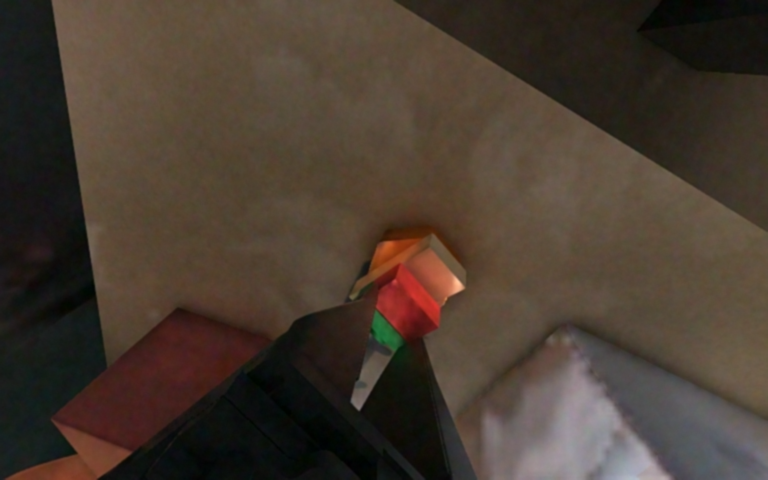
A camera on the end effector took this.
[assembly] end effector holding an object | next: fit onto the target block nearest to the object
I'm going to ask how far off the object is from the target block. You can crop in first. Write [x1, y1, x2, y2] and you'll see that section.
[340, 150, 540, 350]
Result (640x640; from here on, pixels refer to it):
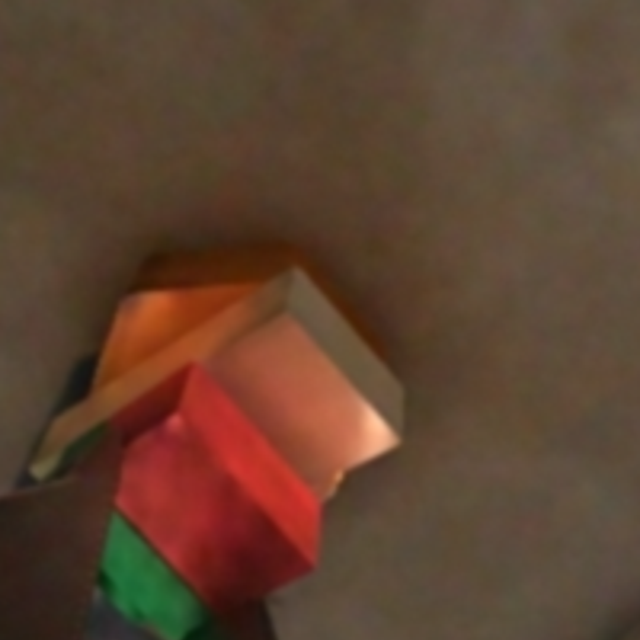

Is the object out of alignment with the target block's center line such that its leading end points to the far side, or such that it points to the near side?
far side

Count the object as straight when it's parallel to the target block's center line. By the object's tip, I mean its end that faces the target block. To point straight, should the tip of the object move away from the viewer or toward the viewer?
toward

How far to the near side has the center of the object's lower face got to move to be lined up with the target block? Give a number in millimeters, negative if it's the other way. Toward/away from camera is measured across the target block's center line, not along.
-0.1

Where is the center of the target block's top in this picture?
(202, 458)

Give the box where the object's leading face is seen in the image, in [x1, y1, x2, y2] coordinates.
[65, 356, 323, 577]

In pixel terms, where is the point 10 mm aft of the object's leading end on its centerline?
(181, 511)

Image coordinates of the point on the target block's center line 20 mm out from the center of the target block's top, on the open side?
(176, 546)

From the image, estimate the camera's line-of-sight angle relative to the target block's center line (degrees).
41.3 degrees

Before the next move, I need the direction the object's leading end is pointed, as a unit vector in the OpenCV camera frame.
[0.21, -0.41, 0.89]

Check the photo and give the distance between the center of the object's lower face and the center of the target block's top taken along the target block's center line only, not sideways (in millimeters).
4.2 mm
